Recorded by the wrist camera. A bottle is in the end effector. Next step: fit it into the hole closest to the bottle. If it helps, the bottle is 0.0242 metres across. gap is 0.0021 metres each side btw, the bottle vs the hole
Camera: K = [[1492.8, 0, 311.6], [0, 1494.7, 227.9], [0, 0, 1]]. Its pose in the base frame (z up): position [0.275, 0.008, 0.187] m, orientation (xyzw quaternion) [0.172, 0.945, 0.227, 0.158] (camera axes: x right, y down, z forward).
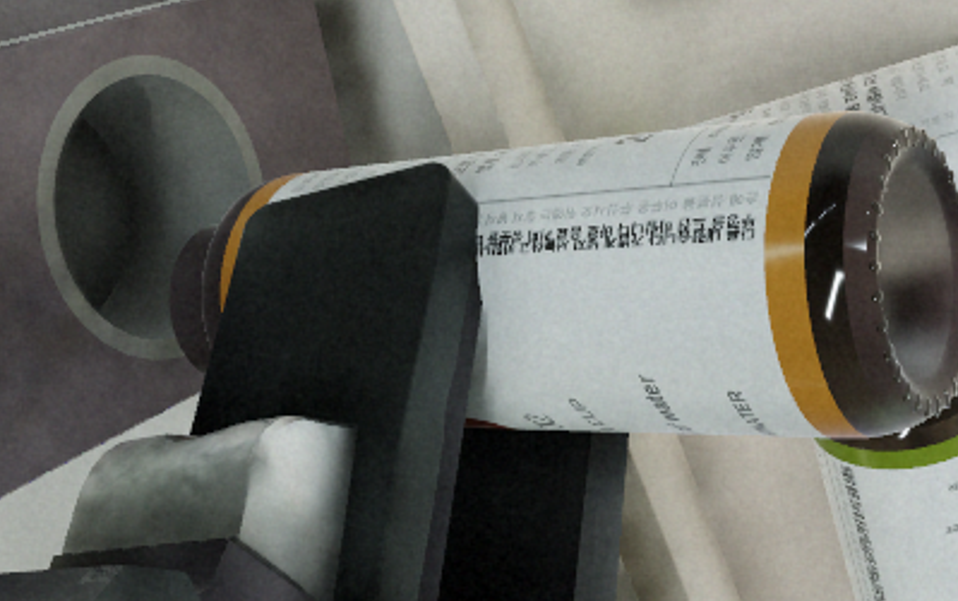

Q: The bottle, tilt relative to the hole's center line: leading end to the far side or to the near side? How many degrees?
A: Near side, 1°
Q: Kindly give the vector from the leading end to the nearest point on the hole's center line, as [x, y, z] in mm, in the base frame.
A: [-2.2, -8.5, -5.3]
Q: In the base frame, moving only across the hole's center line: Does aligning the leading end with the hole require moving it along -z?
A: Yes
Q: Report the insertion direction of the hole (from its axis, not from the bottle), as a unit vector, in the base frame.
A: [0.92, 0.00, -0.38]
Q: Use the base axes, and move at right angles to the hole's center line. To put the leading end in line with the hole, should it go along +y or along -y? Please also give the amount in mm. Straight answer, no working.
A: -y, 9 mm
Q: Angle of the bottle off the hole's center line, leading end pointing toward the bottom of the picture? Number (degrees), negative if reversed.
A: 1
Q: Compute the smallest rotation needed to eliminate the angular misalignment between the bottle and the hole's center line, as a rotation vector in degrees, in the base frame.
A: [0, 2, 0]
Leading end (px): (226, 301)
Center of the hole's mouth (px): (159, 207)
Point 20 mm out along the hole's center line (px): (296, 194)
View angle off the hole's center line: 42°
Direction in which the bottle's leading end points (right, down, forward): [-0.75, 0.06, 0.65]
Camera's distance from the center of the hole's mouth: 16.1 cm
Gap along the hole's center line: 10 mm
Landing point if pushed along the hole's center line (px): (162, 303)
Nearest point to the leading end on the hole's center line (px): (223, 201)
